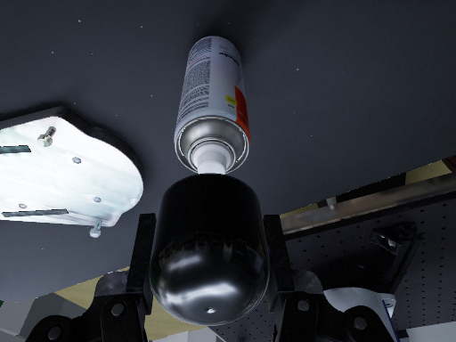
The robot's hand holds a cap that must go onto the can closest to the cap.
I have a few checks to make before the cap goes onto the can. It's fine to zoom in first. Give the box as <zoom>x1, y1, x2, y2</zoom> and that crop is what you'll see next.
<zoom>70, 82, 330, 342</zoom>
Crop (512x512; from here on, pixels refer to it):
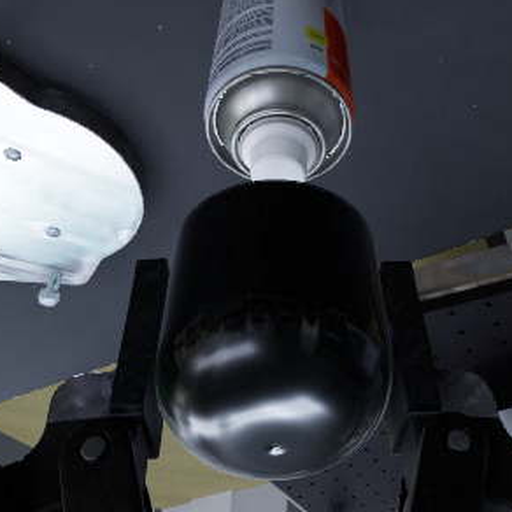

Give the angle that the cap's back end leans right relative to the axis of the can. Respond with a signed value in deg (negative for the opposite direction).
1

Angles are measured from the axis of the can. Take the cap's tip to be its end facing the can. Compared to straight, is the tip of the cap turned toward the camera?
No

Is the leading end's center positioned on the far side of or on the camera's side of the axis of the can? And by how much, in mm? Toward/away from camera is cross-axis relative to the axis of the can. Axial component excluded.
camera's side, 5.6 mm

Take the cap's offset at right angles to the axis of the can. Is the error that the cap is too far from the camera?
No
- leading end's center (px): [275, 259]
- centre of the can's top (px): [278, 177]
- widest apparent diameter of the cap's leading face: 203 px
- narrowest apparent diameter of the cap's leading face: 147 px
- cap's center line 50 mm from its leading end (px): [275, 437]
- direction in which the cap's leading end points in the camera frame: [-0.05, -0.59, 0.81]
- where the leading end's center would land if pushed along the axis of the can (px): [277, 164]
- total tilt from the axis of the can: 6°
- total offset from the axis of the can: 5.6 mm
